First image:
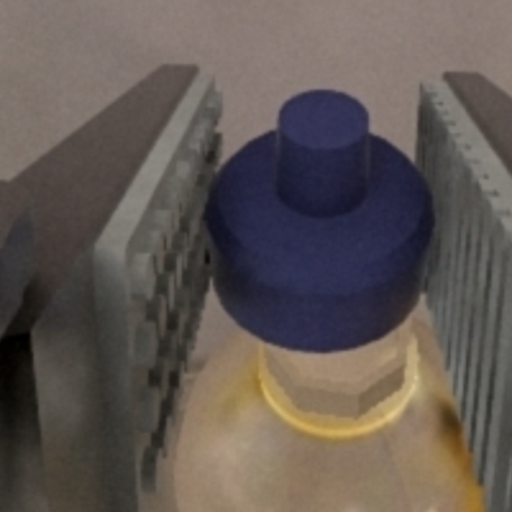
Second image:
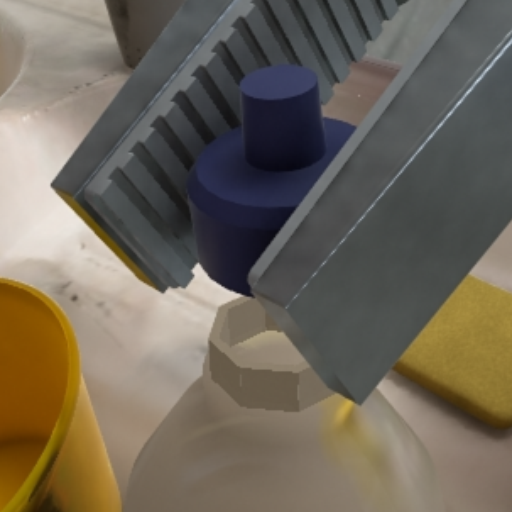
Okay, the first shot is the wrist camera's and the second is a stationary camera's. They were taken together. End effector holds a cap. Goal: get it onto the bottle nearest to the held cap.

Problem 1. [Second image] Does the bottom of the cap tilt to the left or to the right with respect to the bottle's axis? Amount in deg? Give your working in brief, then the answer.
Bottom at x=294, y=240
20 mm back along its center line: x=280, y=97
If it were straight, that would be at x=292, y=94
The difference has a component of 12.2 px to the left
At about 8.63 px/mm, that's 12.2 / 8.63 = 1.4 mm
Its tail end leans asin(1.4 / 20) = 4° that way, so its bottom points to the right
So: right, 4°

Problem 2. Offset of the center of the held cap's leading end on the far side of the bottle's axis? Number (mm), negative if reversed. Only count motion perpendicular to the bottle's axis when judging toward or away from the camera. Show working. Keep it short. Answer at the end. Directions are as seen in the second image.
The second image: bottom at x=294, y=240, bottle at x=279, y=326
The first image: bottom at x=318, y=262, bottle at x=339, y=326
Let g be the gap along the axis, d the offset away from the second image's camera, and s the offset to the right in the second image
s ≈ 2.2 mm
In the second image it looks 10.9 mm out along the axis: 0.8 g + 0.61 d - 0.01 s = 10.9
In the first image it looks 7.2 mm out along the axis: 0.52 g - 0.59 d - 0.62 s = 7.2
Solving: g = 14.8 mm, d = -1.5 mm
So: -1.5

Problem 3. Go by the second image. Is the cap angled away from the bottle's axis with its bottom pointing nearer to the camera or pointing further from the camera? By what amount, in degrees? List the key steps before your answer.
Bottom at x=294, y=240
20 mm back along its center line: x=280, y=97
If it were straight, that would be at x=292, y=94
The difference has a component of 2.4 px nearer to the camera
At about 3.58 px/mm, that's 2.4 / 3.58 = 0.7 mm
Its tail end leans asin(0.7 / 20) = 2° that way, so its bottom points further from the camera
So: further, 2°

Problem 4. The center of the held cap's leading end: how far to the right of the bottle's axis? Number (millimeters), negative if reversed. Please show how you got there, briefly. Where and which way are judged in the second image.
Bottom at x=294, y=240, bottle at x=279, y=326
Gap along the axis ≈ 14.9 mm
Pushed straight on, it lands at x=295, y=333
Its miss has a component of 16.1 px to the right
Scale that way ≈ 7.32 px/mm
Offset = 16.1 / 7.32 = 2.2 mm
So: 2.2
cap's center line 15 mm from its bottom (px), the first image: x=322, y=169
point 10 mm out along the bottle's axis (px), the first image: x=340, y=282
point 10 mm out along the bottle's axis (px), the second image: x=277, y=266
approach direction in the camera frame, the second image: [0.04, 0.83, 0.56]
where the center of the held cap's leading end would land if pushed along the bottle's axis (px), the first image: x=319, y=329

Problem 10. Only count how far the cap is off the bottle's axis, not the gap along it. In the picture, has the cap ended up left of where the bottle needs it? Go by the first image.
Yes

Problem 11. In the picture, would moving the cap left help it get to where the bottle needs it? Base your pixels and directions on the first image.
No
